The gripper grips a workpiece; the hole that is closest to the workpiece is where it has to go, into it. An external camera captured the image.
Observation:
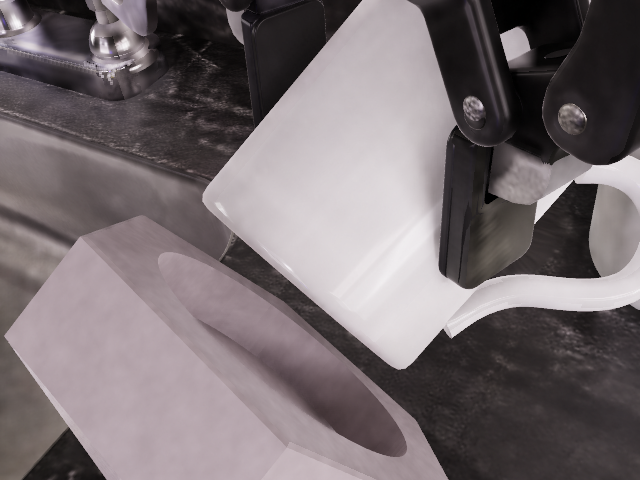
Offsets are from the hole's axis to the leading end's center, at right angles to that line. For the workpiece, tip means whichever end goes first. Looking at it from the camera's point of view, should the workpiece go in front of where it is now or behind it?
front

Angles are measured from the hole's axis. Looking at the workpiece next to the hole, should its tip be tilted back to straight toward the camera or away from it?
Its tip should be tilted back away from the camera.

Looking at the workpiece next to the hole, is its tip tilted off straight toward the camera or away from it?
Its tip is tilted off toward the camera.

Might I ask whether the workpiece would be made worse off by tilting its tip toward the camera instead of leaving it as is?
Yes

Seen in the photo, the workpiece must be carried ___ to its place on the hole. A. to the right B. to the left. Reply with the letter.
A

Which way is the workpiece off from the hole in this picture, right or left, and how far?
Left, 6 mm

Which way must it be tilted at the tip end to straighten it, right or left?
right

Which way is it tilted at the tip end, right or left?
left

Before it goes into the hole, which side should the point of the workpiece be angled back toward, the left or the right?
It should be angled back toward the right.
